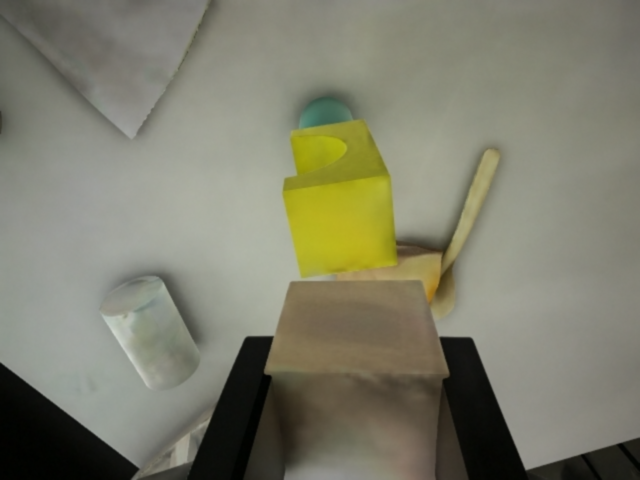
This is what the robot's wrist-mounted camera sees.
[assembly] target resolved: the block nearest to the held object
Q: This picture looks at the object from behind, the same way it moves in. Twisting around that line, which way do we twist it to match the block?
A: Counterclockwise.
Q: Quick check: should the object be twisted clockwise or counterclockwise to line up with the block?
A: counterclockwise
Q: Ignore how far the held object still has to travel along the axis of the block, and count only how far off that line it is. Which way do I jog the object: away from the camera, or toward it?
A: toward
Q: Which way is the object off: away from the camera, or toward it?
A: away
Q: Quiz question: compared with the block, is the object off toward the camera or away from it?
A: Away from it
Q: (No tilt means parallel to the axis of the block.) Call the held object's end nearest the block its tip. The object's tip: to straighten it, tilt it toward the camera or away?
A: Toward, by 6°.
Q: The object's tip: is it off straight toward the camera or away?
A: Away, by 6°.
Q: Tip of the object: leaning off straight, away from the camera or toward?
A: Away
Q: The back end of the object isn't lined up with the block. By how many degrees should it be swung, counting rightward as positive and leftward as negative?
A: +5°
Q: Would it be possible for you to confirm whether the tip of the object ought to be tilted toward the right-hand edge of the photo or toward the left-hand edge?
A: It ought to be tilted toward the left-hand edge.
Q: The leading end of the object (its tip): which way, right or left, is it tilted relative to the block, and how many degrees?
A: Right, 5°
